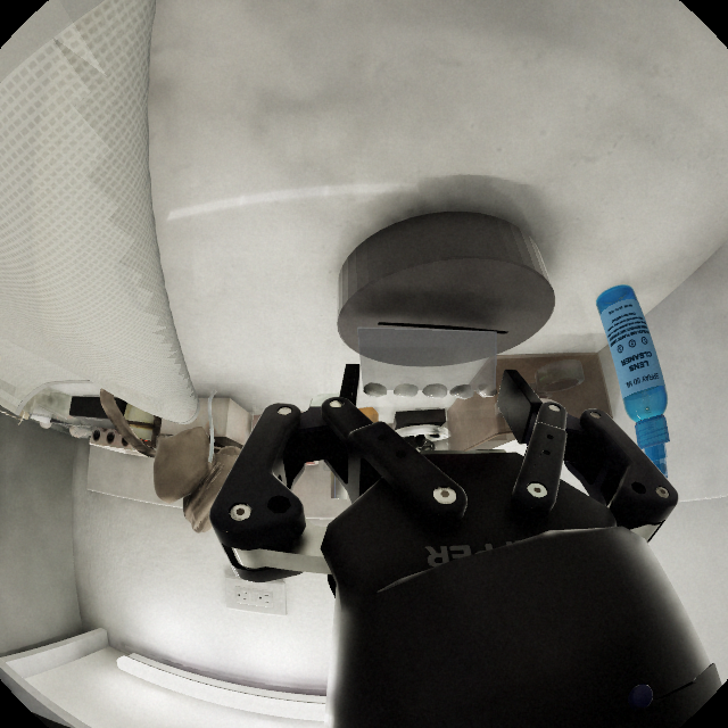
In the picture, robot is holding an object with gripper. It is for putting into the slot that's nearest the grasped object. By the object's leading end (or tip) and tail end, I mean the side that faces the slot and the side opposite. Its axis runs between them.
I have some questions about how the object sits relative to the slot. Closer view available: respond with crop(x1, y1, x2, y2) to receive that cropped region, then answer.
crop(270, 220, 540, 490)
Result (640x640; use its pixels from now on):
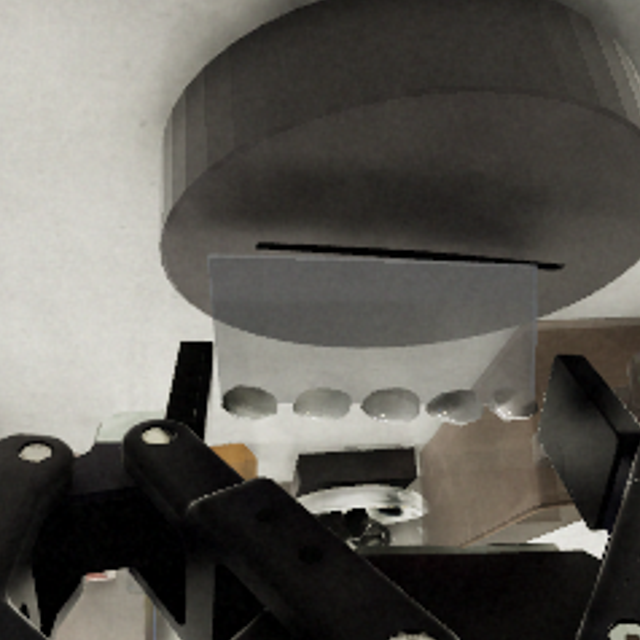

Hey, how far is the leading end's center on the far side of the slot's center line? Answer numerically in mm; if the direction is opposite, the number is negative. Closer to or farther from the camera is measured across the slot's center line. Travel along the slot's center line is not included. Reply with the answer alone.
-8.6

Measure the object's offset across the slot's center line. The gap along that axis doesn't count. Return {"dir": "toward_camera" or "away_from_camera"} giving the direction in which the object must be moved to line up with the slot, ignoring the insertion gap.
{"dir": "away_from_camera"}

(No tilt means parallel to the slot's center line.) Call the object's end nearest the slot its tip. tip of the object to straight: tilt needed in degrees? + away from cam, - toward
+8°

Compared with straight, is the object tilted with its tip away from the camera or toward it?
It's tilted with its tip toward the camera.

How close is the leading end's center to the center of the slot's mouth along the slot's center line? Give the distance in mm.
3.8 mm

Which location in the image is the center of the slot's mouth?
(423, 255)

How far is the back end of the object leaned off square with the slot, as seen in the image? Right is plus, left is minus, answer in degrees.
-2°

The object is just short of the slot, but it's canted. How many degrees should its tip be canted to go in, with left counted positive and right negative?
+2°

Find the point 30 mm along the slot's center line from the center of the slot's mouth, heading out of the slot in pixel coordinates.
(440, 382)

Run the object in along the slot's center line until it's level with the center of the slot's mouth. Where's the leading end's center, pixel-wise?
(381, 243)

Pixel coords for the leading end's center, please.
(383, 258)

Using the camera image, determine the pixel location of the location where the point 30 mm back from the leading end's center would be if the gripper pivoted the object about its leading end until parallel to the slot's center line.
(399, 392)

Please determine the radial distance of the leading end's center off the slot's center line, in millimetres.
12.3 mm
